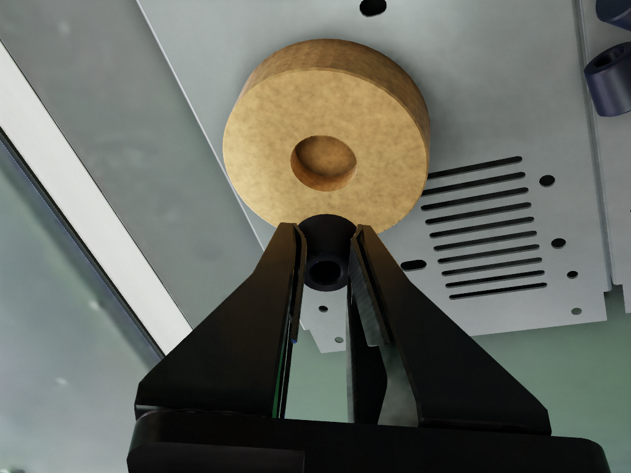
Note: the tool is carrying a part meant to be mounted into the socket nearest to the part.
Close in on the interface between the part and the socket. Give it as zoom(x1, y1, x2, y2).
zoom(260, 110, 460, 310)
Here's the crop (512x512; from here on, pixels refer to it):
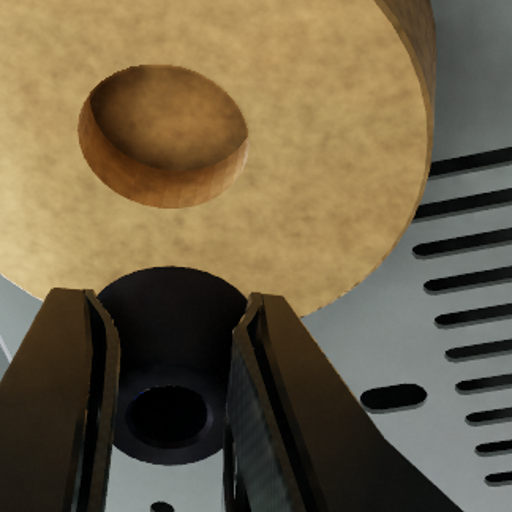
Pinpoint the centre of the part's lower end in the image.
(170, 332)
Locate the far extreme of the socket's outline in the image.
(148, 206)
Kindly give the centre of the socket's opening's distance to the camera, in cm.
20.1 cm
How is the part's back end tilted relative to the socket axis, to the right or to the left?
right
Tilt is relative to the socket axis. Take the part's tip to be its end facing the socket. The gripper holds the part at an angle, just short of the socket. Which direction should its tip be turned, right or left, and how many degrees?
Right, 7 degrees
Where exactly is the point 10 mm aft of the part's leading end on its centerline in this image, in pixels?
(169, 398)
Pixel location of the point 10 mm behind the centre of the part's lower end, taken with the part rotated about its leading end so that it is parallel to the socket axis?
(156, 397)
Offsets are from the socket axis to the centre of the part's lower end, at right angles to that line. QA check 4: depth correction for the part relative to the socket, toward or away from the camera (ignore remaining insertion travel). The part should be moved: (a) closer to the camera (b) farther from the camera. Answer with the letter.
a
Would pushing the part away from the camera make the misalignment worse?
Yes
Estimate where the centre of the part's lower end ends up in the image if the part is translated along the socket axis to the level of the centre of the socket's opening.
(204, 178)
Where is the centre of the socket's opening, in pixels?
(162, 138)
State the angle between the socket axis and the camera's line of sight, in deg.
35
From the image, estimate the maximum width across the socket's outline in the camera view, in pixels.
173
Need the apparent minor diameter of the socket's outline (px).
142
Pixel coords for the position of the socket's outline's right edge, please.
(247, 158)
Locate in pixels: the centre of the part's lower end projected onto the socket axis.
(124, 290)
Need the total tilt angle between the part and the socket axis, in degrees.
7
